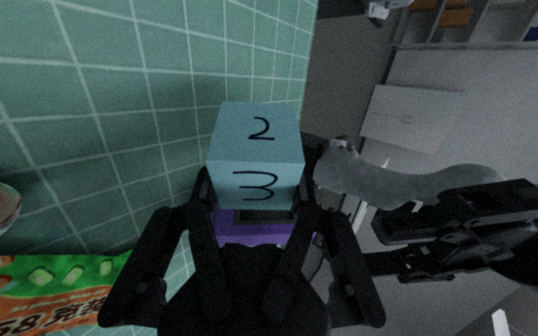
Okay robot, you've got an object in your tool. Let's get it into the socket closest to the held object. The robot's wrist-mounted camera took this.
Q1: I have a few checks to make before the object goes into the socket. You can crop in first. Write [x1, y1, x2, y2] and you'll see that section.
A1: [170, 90, 360, 280]
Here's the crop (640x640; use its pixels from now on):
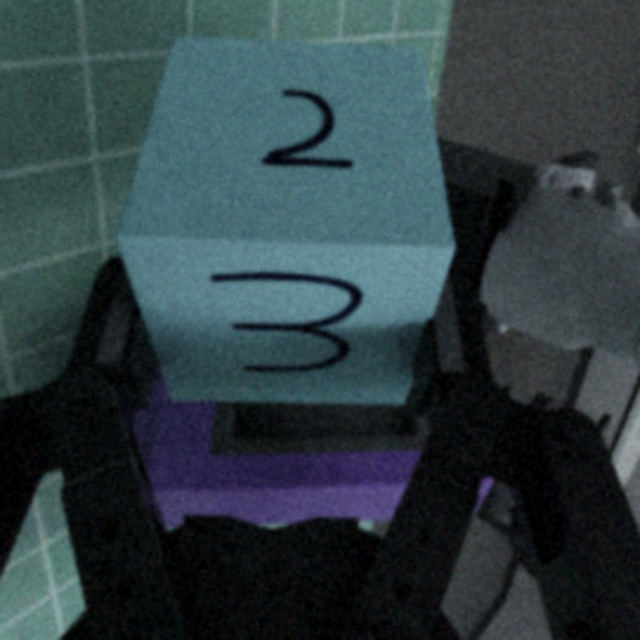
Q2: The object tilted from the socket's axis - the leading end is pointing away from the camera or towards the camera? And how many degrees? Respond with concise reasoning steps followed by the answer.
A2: Leading end at [293, 300]
50 mm back along its center line: [293, 185]
If it were straight, that would be at [289, 180]
The difference has a component of 4.9 px towards the camera
At about 2.68 px/mm, that's 4.9 / 2.68 = 1.8 mm
Its back end leans asin(1.8 / 50) = 2° that way, so its leading end points away from the camera
So: 2° away
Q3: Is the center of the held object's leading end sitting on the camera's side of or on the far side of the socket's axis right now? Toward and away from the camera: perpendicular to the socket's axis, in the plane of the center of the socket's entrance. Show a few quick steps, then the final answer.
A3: Leading end at [293, 300], socket at [321, 348]
Gap along the axis ≈ 49.1 mm
Pushed straight in, it lands at [295, 379]
Its miss has a component of 30.2 px towards the camera
Scale that way ≈ 2.26 px/mm
Offset = 30.2 / 2.26 = 13.4 mm
So: Camera's side
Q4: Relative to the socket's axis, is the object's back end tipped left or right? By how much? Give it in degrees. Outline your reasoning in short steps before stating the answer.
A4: Leading end at [293, 300]
50 mm back along its center line: [293, 185]
If it were straight, that would be at [289, 180]
The difference has a component of 4.5 px right
At about 4.0 px/mm, that's 4.5 / 4.0 = 1.1 mm
Its back end leans asin(1.1 / 50) = 1° that way, so its leading end points left
So: 1° right
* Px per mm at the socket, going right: 2.6
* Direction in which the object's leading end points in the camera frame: [-0.05, 0.62, 0.78]
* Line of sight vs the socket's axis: 33°
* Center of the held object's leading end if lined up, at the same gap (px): [323, 267]
